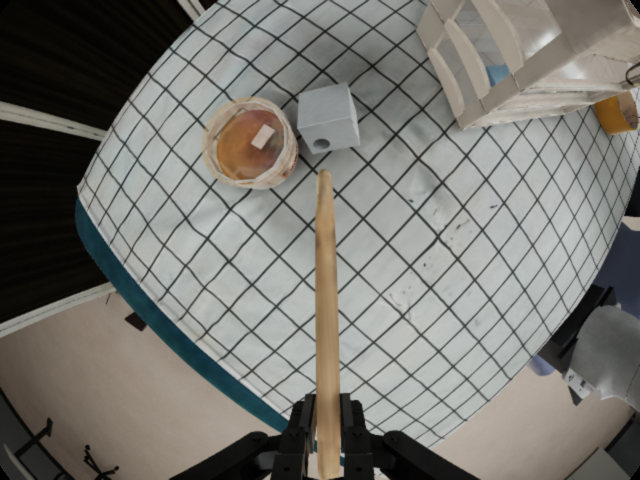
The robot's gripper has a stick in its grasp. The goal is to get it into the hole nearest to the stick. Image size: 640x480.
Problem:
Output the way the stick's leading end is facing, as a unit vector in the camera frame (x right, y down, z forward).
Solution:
[-0.01, -0.94, 0.35]
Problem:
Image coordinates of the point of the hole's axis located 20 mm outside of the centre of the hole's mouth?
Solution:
[321, 162]
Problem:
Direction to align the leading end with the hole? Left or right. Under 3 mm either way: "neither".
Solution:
neither
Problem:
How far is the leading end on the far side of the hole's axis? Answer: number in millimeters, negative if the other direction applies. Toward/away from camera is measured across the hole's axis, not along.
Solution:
-0.8
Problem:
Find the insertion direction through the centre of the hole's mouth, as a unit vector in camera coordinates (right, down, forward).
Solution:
[-0.01, -0.95, 0.32]
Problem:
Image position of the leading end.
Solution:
[323, 171]
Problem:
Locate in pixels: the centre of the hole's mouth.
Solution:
[321, 144]
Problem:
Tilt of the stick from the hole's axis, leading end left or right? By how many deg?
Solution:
0 deg
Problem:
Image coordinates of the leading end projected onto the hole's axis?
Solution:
[322, 171]
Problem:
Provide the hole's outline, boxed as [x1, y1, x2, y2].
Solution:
[313, 138, 329, 149]
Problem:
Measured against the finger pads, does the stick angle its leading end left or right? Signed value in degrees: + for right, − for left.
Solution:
0
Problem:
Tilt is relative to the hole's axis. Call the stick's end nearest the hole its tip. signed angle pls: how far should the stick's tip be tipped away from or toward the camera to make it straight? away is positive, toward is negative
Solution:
-2°
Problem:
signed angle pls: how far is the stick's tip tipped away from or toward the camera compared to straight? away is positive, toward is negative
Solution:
+2°
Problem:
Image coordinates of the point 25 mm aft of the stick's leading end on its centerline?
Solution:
[324, 197]
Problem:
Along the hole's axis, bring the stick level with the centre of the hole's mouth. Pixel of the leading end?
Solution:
[323, 143]
